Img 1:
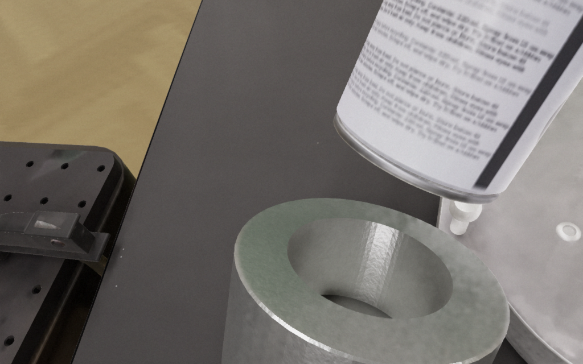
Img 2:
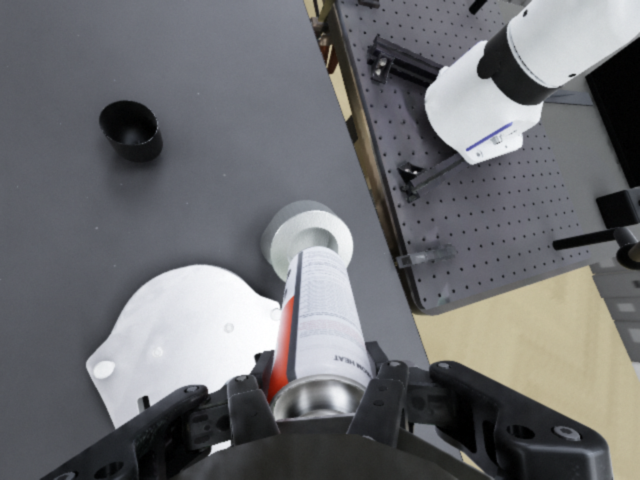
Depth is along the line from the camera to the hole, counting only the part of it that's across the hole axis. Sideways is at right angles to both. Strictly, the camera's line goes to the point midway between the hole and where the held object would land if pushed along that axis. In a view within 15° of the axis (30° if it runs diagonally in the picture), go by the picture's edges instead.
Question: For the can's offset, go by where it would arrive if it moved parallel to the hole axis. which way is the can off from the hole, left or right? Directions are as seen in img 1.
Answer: right
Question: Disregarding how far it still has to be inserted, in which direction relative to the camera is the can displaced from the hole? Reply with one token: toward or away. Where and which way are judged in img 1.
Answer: away
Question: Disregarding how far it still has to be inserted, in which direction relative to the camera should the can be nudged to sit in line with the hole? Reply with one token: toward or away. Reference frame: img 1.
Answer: toward
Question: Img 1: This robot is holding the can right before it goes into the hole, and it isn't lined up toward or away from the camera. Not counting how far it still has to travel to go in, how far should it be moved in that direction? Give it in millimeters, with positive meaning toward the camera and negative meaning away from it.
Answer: +3.6 mm
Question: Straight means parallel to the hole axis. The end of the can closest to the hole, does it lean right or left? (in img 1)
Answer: It leans left.
